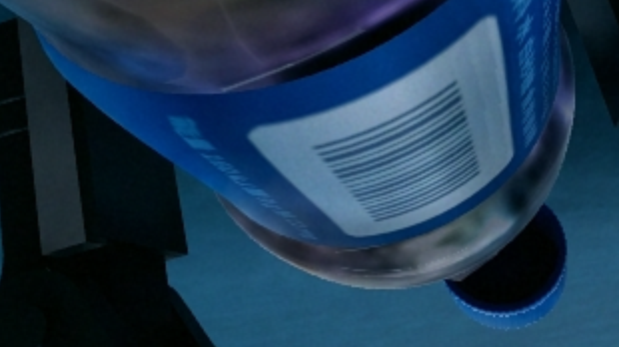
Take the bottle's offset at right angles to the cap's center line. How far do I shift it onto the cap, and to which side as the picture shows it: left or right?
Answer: 9.5 mm to the right
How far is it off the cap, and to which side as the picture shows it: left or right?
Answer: 9.5 mm to the left
